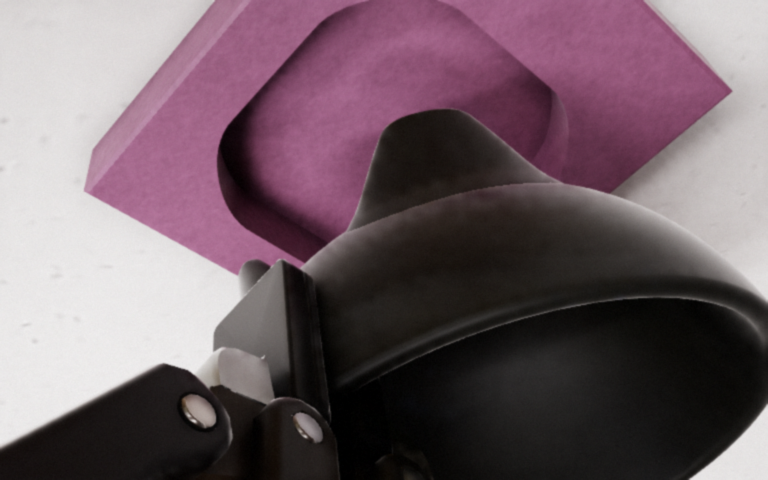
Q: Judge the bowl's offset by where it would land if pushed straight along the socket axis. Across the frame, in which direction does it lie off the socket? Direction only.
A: right
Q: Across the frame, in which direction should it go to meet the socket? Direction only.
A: left
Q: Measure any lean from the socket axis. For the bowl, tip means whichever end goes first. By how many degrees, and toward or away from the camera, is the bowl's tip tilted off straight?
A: 12 degrees, toward the camera.
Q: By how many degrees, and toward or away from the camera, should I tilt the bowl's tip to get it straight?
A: 12 degrees, away from the camera.
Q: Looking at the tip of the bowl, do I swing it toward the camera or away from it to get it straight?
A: Away
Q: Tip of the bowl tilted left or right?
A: Left
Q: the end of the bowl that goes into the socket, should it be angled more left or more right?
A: right
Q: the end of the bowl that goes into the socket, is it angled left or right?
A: left
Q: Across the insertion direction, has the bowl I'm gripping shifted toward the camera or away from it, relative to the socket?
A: It has shifted away from the camera.
